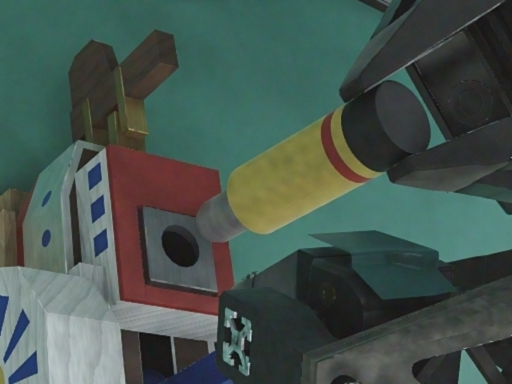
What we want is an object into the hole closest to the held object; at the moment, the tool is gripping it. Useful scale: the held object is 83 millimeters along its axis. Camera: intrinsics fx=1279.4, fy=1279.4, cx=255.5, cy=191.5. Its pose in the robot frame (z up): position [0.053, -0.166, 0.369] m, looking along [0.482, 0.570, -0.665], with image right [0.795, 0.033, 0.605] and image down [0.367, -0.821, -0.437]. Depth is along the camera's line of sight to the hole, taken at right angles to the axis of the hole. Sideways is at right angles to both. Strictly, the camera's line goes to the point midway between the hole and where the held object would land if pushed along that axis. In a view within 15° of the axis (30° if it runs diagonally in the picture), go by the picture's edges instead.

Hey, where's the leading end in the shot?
(210, 224)
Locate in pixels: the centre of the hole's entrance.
(180, 245)
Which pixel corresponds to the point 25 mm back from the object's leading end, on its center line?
(262, 195)
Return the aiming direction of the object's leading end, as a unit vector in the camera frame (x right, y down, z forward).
[-0.65, 0.37, 0.66]
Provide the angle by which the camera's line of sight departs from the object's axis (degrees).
46
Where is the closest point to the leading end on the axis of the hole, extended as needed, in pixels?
(205, 228)
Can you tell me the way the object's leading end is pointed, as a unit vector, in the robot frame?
[-0.06, 0.05, -1.00]
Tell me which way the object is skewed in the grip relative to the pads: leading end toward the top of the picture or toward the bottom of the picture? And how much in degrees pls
2° up
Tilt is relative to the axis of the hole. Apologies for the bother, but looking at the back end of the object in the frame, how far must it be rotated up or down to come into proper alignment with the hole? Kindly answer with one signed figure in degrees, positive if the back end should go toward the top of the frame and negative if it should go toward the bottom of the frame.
+5°
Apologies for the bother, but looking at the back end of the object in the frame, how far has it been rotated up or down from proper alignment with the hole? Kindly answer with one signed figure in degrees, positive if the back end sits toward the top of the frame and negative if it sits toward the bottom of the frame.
-5°
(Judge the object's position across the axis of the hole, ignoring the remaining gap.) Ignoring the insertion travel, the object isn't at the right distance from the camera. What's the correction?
Bring it closer to the camera.
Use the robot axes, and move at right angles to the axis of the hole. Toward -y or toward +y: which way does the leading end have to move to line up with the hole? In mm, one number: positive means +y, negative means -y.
-2.1
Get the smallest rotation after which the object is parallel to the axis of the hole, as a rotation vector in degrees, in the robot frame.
[-3, -4, 0]
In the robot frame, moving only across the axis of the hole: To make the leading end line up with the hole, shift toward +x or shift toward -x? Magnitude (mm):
1.8 mm -x
